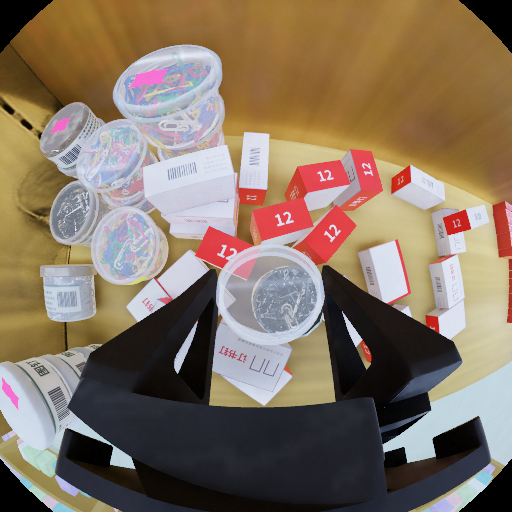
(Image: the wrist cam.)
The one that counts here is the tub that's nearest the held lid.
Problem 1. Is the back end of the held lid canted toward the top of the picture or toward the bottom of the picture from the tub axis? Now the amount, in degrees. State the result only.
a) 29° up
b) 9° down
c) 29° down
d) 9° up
a
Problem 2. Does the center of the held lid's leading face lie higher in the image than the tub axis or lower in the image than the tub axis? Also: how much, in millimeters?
higher, 8 mm
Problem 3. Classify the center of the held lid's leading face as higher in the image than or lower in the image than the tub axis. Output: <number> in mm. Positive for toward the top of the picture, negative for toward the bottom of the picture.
8
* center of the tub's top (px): (291, 303)
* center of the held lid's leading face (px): (270, 293)
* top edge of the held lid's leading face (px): (270, 251)
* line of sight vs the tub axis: 13°
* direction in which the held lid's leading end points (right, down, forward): [0.06, 0.59, 0.81]
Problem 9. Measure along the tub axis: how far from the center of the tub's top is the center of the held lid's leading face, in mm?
Can't tell exactly when looking along the axis: about 11 to 27 mm. A side view would settle it.
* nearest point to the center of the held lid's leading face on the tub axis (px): (301, 307)
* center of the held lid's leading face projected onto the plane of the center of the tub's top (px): (265, 291)
